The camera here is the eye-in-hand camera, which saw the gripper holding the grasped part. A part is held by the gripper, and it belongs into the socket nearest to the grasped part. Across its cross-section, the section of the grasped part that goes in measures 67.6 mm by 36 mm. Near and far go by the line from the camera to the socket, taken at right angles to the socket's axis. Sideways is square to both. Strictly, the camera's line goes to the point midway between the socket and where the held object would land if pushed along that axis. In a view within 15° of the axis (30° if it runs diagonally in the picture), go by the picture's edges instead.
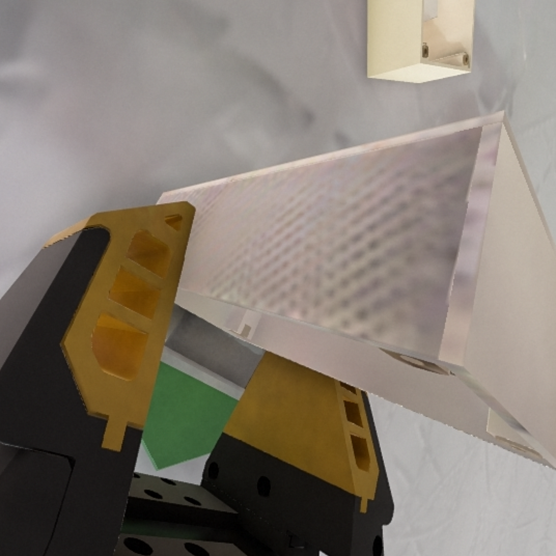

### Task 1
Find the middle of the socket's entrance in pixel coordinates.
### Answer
x=234, y=342
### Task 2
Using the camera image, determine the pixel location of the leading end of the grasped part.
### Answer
x=202, y=270
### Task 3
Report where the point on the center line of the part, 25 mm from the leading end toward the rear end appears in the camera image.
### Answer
x=236, y=278
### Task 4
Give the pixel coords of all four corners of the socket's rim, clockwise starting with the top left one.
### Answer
x=209, y=275, x=291, y=337, x=256, y=400, x=160, y=349
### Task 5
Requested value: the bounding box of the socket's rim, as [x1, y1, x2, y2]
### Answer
[160, 275, 291, 400]
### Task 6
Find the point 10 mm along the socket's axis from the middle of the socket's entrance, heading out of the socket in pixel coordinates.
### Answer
x=246, y=351
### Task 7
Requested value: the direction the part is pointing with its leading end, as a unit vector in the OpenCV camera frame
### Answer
[-0.57, -0.02, 0.82]
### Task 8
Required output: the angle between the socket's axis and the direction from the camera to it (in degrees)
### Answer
43
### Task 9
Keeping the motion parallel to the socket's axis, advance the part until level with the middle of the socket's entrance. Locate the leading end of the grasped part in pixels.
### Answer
x=196, y=267
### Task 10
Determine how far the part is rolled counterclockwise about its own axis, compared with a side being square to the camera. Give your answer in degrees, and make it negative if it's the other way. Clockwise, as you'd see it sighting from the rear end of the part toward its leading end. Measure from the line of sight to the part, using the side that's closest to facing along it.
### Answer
-17
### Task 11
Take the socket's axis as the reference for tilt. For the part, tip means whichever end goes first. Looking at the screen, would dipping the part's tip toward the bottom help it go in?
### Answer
No
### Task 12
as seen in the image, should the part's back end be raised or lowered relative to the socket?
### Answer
it should be lowered.
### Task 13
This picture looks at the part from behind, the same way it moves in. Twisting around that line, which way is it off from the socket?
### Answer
Counterclockwise.
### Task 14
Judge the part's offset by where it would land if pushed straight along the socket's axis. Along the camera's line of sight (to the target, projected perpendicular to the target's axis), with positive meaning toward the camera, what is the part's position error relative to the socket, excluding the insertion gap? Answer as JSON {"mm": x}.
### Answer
{"mm": 42.3}
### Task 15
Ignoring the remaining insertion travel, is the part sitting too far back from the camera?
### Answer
No.
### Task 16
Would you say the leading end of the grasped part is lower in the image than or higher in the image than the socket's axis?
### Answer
Higher
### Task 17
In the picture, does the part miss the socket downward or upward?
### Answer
It misses upward in the picture.
